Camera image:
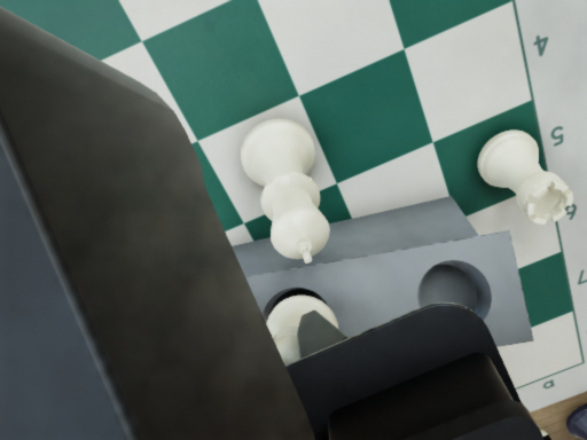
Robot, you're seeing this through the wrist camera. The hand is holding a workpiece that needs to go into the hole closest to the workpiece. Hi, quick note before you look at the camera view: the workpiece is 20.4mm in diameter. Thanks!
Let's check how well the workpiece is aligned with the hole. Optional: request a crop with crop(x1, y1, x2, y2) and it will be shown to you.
crop(220, 270, 370, 420)
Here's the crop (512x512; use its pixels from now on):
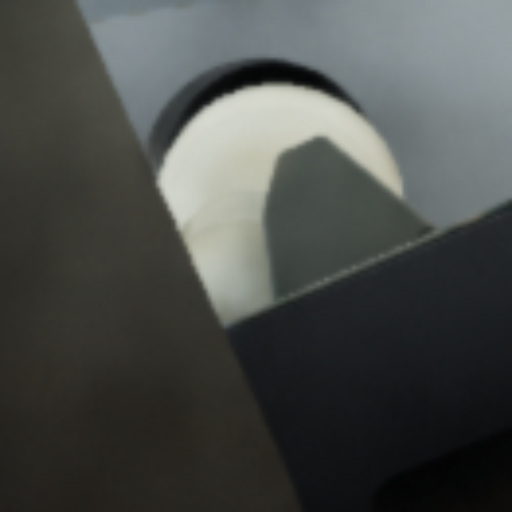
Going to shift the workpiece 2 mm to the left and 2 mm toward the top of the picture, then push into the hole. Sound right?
No. Tilt the workpiece's back end 3° to the right and 12° toward the top of the picture, pivoting on its leading end. Then make that move, and slide it straight in.
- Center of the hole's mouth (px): [261, 180]
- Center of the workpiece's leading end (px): [282, 202]
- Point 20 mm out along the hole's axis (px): [246, 189]
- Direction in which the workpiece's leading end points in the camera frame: [0.12, -0.09, 0.99]
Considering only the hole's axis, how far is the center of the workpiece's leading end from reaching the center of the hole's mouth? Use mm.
Unclear from nearly end-on: roughly 0 to 13 mm. A look from the side would help.
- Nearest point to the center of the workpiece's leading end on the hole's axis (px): [256, 183]
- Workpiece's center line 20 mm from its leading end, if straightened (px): [267, 214]
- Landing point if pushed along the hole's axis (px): [286, 199]
